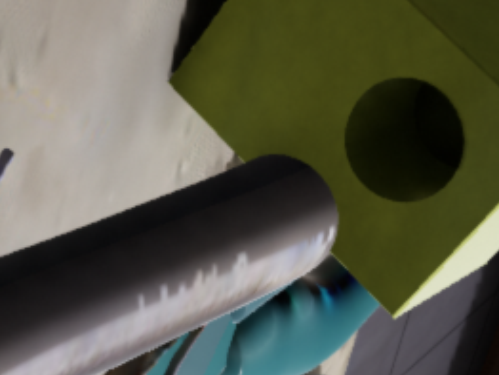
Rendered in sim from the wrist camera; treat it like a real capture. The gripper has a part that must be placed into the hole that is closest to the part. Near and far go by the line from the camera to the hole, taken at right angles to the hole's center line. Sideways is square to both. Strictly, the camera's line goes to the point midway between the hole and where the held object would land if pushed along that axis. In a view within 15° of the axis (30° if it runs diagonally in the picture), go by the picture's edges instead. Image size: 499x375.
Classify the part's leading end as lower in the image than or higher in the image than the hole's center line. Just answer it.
Lower
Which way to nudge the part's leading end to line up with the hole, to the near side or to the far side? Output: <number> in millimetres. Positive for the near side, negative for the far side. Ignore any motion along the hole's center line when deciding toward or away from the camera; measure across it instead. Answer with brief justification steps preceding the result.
Leading end at (281, 214), hole at (402, 139)
Gap along the axis ≈ 33.6 mm
Pushed straight in, it lands at (391, 166)
Its miss has a component of 21.0 px to the far side
Scale that way ≈ 5.78 px/mm
Offset = 21.0 / 5.78 = 3.6 mm
Answer: +3.6
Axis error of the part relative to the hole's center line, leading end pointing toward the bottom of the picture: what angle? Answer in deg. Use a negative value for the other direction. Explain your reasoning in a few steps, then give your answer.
Leading end at (281, 214)
50 mm back along its center line: (60, 315)
If it were straight, that would be at (62, 310)
The difference has a component of 3.3 px toward the bottom of the picture
At about 8.66 px/mm, that's 3.3 / 8.66 = 0.4 mm
Its back end leans asin(0.4 / 50) = 0° that way
Answer: 0
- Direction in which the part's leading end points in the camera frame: [0.64, -0.21, 0.74]
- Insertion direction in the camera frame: [0.63, -0.20, 0.75]
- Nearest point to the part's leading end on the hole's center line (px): (293, 185)
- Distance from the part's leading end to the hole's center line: 4.8 mm
